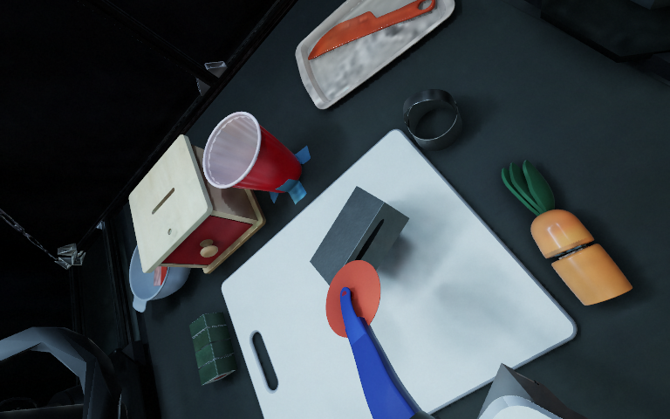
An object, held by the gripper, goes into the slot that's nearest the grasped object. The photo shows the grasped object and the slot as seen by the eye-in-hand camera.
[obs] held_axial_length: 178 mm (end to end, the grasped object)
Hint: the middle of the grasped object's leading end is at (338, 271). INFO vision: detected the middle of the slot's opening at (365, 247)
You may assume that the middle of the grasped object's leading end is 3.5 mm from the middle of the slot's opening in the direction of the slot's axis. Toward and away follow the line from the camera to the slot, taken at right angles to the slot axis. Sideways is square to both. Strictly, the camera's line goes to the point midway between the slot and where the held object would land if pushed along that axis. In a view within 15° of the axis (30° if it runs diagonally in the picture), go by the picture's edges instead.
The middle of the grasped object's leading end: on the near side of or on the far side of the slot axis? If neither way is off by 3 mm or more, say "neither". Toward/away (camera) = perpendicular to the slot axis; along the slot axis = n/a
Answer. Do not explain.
Near side
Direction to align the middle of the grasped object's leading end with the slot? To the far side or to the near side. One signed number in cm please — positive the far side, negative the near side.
+0.8
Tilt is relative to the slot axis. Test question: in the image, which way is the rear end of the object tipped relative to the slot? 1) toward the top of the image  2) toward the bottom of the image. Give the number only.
2
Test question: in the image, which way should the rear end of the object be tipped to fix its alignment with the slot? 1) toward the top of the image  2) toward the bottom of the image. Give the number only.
1
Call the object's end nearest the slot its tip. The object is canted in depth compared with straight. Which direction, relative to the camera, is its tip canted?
Away from the camera
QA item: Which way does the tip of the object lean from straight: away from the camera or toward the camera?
The tip leans 2° away from the camera.
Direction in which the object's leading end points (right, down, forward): [-0.34, -0.49, 0.80]
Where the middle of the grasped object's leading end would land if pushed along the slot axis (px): (336, 269)
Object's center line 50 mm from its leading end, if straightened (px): (371, 308)
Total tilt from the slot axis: 11°
